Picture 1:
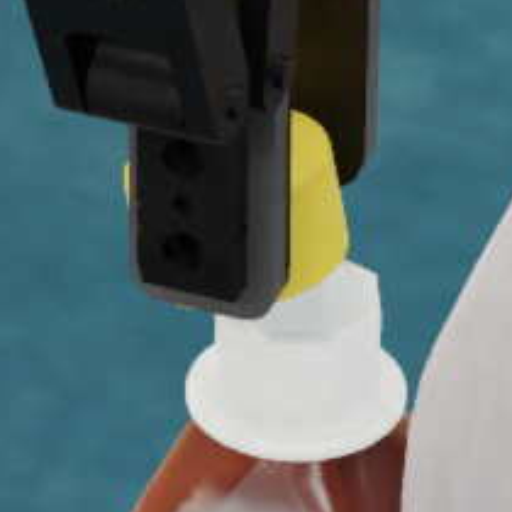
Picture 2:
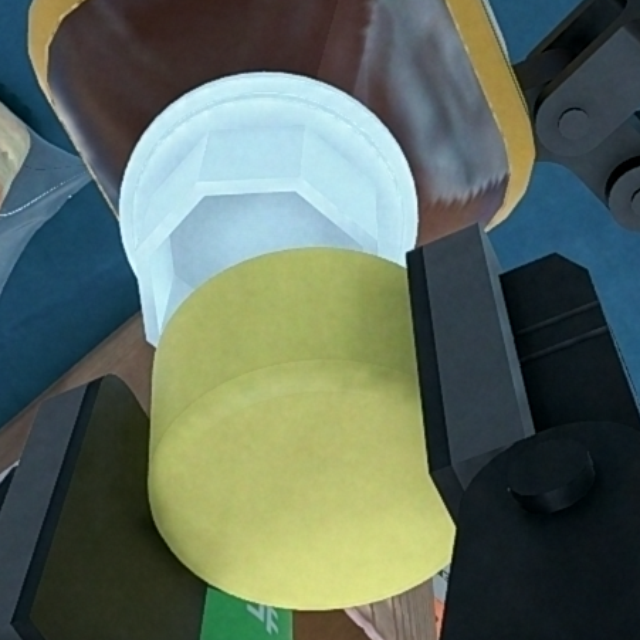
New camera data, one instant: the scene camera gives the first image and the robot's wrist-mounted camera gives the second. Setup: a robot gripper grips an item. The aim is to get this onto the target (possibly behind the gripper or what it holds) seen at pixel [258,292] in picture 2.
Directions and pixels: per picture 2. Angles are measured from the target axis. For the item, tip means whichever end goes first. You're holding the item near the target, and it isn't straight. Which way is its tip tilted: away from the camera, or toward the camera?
toward

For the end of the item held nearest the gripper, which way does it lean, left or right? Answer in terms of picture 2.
right

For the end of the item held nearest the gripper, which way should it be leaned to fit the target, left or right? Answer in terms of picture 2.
left

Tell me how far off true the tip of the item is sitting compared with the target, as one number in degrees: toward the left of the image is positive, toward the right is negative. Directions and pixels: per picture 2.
4°

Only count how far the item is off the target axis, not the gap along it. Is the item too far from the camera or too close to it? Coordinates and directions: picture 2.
Too far from the camera, by 5.2 mm.

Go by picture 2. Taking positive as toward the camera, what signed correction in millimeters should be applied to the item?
+5.2 mm

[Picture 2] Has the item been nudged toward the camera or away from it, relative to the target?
Away from it

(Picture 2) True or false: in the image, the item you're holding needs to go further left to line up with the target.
True
